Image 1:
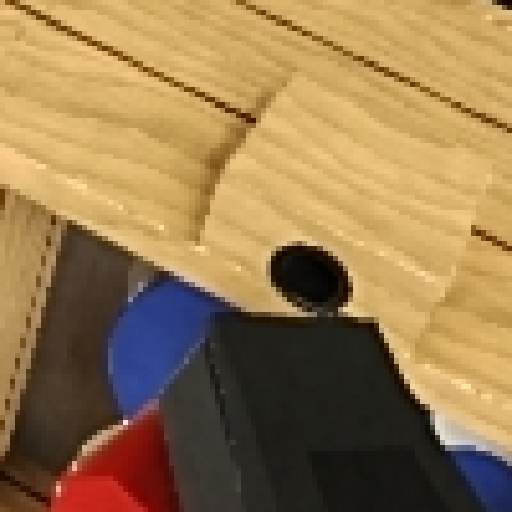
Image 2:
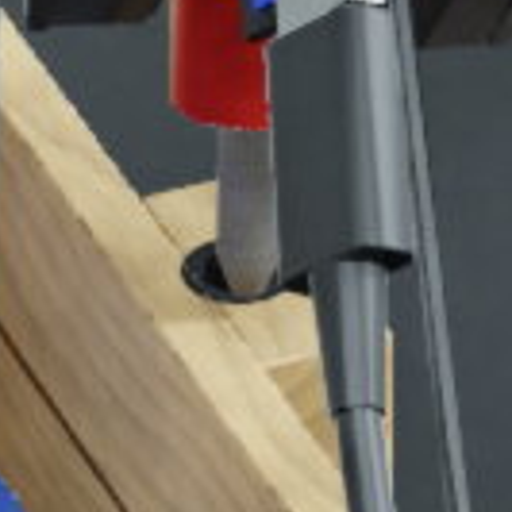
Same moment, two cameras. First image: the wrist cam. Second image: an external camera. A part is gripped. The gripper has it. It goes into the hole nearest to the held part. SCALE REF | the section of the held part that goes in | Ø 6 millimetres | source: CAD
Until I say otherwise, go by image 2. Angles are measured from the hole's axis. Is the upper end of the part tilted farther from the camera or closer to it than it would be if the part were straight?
farther
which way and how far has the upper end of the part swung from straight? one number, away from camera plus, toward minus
+15°
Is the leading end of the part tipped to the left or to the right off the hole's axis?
Left
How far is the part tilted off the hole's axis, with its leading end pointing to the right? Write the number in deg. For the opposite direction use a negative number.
-2
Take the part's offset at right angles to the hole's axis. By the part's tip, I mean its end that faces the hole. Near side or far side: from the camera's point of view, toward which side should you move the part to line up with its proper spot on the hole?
Far side
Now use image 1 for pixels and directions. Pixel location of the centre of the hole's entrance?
[309, 279]
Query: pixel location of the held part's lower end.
[347, 323]
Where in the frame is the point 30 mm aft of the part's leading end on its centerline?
[208, 455]
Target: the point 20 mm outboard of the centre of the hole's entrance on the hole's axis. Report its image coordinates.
[247, 394]
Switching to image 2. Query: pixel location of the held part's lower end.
[247, 293]
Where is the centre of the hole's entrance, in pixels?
[239, 270]
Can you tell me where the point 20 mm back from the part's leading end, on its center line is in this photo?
[252, 85]
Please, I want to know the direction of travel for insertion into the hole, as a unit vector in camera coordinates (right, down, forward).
[0.03, 0.80, 0.59]
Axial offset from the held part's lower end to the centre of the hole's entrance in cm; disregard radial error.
0.19 cm
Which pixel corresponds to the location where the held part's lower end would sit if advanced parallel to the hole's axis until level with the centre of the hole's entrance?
[247, 310]
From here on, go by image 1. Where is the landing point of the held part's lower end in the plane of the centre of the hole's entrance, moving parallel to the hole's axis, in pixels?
[352, 313]
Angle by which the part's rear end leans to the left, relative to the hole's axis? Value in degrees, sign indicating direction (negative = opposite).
+13
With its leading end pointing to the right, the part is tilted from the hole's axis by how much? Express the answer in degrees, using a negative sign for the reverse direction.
+13
